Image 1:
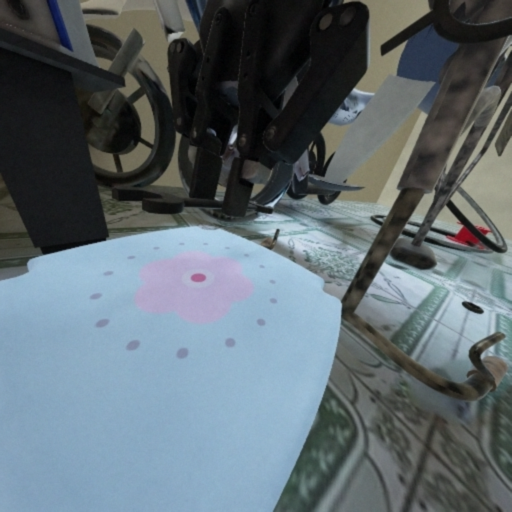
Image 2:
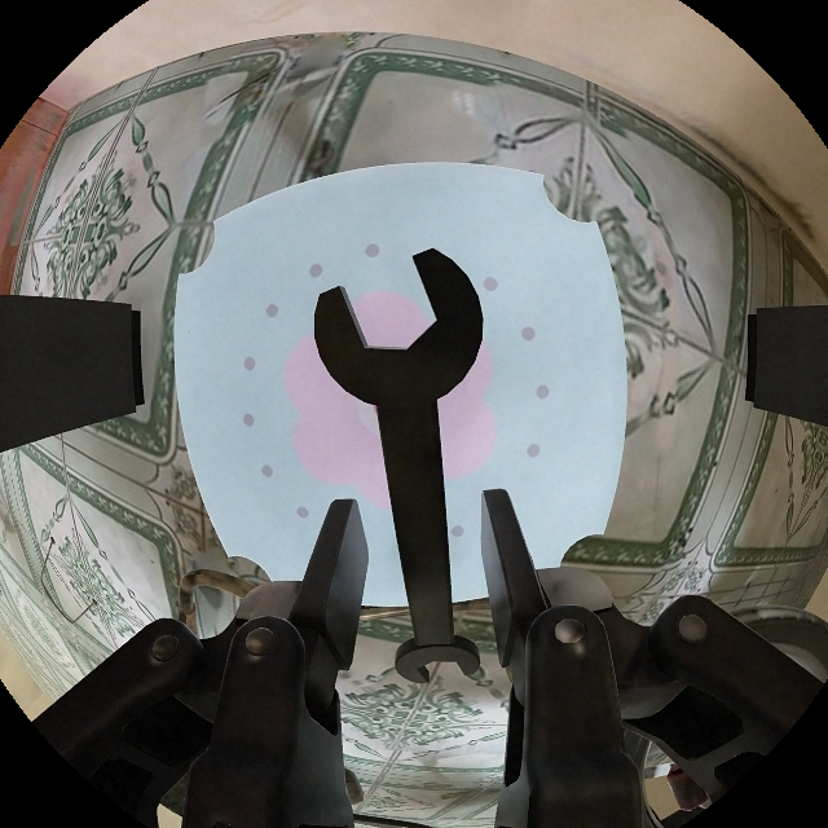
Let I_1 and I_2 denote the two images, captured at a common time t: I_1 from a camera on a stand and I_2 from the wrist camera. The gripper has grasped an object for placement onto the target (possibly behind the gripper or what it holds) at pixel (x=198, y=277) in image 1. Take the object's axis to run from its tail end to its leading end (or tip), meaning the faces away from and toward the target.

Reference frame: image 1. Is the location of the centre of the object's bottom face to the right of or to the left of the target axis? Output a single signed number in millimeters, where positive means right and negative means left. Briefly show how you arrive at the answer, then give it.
Leading end at x=220, y=208, target at x=198, y=277
Gap along the axis ≈ 49.4 mm
Pushed straight on, it lands at x=216, y=259
Its miss has a component of 16.7 px right
Scale that way ≈ 1.2 px/mm
Offset = 16.7 / 1.2 = 13.9 mm
Answer: 13.9

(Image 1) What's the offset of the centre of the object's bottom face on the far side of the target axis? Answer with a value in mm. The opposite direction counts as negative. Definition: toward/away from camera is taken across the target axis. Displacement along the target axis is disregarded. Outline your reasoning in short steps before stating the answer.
Leading end at x=220, y=208, target at x=198, y=277
Gap along the axis ≈ 49.4 mm
Pushed straight on, it lands at x=216, y=259
Its miss has a component of 18.6 px to the far side
Scale that way ≈ 0.64 px/mm
Offset = 18.6 / 0.64 = 29.1 mm
Answer: 29.1

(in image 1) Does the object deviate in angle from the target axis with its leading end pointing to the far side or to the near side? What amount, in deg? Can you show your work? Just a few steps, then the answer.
If it were straight, the object would be seen about 75° from end-on
It's seen about 80° from end-on
Its tail end leans 80 - 75 = 5° to the far side, so its leading end points to the near side
Answer: 5° to the near side

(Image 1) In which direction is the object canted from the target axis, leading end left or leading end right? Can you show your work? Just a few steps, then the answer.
Leading end at x=220, y=208
10 mm back along its center line: x=222, y=195
If it were straight, that would be at x=221, y=195
The difference has a component of 1.2 px right
At about 1.3 px/mm, that's 1.2 / 1.3 = 0.9 mm
Its tail end leans asin(0.9 / 10) = 5° that way, so its leading end points left
Answer: Left
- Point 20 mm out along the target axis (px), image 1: x=198, y=255
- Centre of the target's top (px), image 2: x=388, y=405
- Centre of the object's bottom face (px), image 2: x=427, y=541
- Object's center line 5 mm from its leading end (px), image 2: x=427, y=553
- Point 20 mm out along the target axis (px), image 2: x=381, y=415
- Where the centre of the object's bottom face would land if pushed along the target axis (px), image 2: x=426, y=476
